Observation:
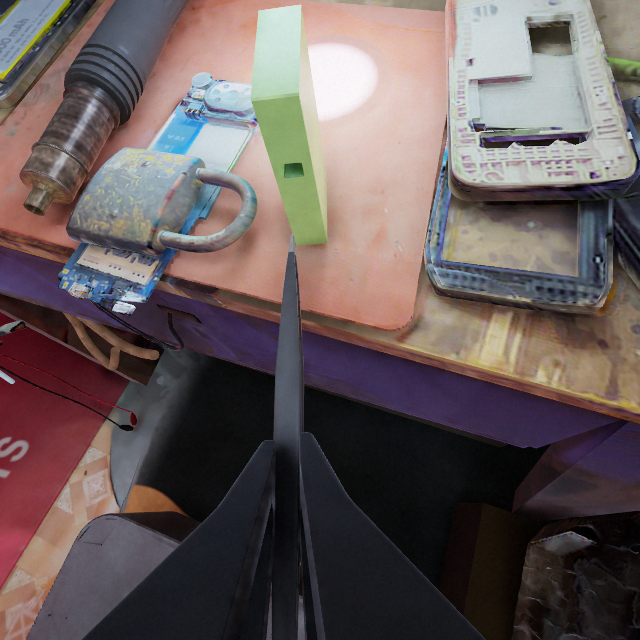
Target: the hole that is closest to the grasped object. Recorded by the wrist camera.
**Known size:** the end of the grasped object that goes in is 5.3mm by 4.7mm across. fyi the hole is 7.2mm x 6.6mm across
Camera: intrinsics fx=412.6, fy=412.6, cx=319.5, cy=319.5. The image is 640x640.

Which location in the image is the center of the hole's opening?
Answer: (292,170)
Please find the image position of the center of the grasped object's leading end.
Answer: (292,234)
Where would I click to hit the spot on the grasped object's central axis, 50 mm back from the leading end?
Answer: (289,391)
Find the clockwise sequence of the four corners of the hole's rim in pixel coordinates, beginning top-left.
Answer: (280,164), (301,162), (304,176), (284,178)
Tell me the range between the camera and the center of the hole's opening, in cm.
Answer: 14.9 cm
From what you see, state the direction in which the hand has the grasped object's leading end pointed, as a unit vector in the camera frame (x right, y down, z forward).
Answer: [0.00, -0.95, 0.33]
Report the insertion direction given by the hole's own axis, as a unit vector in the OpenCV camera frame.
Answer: [0.00, -0.91, 0.41]
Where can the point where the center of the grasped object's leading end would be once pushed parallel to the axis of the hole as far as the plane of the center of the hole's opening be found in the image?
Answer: (294,175)
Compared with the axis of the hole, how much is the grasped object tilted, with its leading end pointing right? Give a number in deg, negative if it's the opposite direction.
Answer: -0.2
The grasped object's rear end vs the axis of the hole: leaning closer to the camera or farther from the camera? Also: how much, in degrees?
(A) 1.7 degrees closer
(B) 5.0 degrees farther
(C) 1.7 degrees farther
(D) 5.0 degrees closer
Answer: B
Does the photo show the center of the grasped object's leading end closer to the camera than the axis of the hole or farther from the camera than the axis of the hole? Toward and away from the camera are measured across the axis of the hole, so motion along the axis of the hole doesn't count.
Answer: Farther
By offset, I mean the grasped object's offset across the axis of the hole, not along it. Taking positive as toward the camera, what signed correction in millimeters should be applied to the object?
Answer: +2 mm
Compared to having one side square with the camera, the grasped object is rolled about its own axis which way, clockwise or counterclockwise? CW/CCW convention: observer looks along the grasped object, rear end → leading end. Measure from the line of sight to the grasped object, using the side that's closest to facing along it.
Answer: Counterclockwise
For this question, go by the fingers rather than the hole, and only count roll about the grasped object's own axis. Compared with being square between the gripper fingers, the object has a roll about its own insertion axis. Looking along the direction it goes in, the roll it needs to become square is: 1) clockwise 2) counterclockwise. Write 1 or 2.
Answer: 1
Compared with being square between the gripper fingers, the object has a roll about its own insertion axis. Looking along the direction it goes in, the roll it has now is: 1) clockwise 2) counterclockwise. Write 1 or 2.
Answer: 2
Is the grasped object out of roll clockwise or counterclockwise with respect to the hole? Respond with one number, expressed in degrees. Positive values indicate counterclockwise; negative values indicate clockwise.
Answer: 6.5
